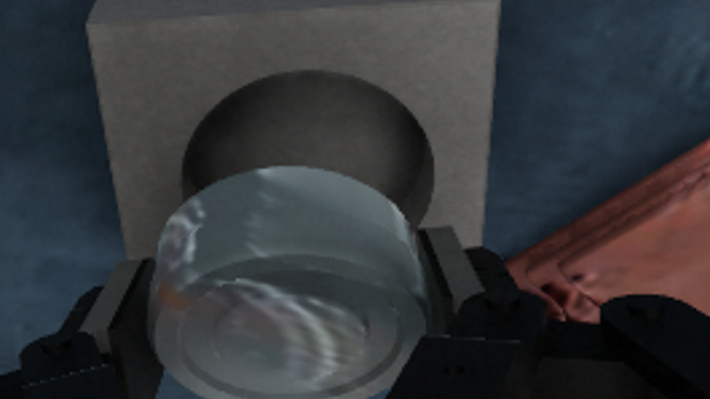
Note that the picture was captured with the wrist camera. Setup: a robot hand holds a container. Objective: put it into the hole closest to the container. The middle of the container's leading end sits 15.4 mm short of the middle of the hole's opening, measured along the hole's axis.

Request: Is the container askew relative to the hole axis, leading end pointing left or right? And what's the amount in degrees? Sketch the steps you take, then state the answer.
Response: Leading end at [284, 251]
20 mm back along its center line: [288, 333]
If it were straight, that would be at [286, 317]
The difference has a component of 1.0 px right
At about 5.42 px/mm, that's 1.0 / 5.42 = 0.2 mm
Its back end leans asin(0.2 / 20) = 1° that way, so its leading end points left
Answer: left, 1 degree

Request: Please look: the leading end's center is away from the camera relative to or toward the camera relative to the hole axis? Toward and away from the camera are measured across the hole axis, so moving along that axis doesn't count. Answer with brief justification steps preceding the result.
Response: Leading end at [284, 251], hole at [306, 184]
Gap along the axis ≈ 15.4 mm
Pushed straight in, it lands at [282, 208]
Its miss has a component of 22.6 px away from the camera
Scale that way ≈ 3.87 px/mm
Offset = 22.6 / 3.87 = 5.8 mm
Answer: away

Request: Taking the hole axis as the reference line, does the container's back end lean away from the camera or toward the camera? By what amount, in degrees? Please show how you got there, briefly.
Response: Leading end at [284, 251]
20 mm back along its center line: [288, 333]
If it were straight, that would be at [286, 317]
The difference has a component of 17.7 px away from the camera
At about 4.1 px/mm, that's 17.7 / 4.1 = 4.3 mm
Its back end leans asin(4.3 / 20) = 12° that way, so its leading end points toward the camera
Answer: away, 12 degrees

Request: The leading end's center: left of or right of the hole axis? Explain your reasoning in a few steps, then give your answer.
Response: Leading end at [284, 251], hole at [306, 184]
Gap along the axis ≈ 15.4 mm
Pushed straight in, it lands at [282, 208]
Its miss has a component of 25.2 px left
Scale that way ≈ 4.68 px/mm
Offset = 25.2 / 4.68 = 5.4 mm
Answer: left

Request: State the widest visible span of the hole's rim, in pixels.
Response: 254 px

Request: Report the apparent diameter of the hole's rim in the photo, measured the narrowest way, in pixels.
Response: 211 px

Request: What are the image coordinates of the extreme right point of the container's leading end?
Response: [410, 244]
